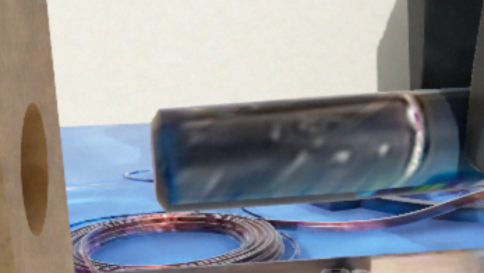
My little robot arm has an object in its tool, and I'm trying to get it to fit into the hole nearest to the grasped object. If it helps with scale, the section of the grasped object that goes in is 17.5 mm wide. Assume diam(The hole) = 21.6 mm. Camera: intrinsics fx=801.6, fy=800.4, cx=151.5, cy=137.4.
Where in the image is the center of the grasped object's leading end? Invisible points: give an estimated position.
(153, 161)
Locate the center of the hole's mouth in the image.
(35, 169)
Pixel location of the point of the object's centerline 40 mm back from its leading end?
(394, 143)
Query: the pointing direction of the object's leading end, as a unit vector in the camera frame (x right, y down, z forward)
[-1.00, 0.07, -0.04]
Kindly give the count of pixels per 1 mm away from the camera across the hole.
1.2
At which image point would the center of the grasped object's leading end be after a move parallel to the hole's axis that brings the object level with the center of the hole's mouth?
(37, 165)
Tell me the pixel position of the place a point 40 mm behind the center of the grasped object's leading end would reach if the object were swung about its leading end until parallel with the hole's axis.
(402, 152)
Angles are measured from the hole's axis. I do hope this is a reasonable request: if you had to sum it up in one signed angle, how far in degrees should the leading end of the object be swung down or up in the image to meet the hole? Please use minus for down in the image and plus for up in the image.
+2.2°
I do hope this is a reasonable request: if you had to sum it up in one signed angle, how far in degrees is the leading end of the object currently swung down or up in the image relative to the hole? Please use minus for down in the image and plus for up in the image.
-2.2°
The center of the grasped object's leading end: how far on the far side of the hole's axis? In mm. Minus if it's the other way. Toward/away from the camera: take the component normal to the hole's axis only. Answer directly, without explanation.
1.8
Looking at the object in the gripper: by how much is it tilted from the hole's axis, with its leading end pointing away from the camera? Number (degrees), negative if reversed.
-5.7
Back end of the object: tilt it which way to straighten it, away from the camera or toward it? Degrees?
Toward the camera, 5.7°
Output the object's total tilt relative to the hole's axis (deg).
6.1 deg
